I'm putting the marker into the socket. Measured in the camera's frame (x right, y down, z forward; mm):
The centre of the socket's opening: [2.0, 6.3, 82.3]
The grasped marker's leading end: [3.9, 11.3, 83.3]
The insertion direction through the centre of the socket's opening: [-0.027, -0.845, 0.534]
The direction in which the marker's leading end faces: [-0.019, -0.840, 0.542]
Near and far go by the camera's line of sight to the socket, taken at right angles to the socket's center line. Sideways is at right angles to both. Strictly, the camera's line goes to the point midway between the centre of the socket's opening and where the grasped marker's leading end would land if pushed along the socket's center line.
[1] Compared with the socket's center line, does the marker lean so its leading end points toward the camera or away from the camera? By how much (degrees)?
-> away, 0.5 degrees
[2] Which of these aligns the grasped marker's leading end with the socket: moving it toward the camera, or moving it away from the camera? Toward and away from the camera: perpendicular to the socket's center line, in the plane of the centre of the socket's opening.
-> toward
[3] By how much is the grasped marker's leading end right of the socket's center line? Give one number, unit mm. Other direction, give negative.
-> 2
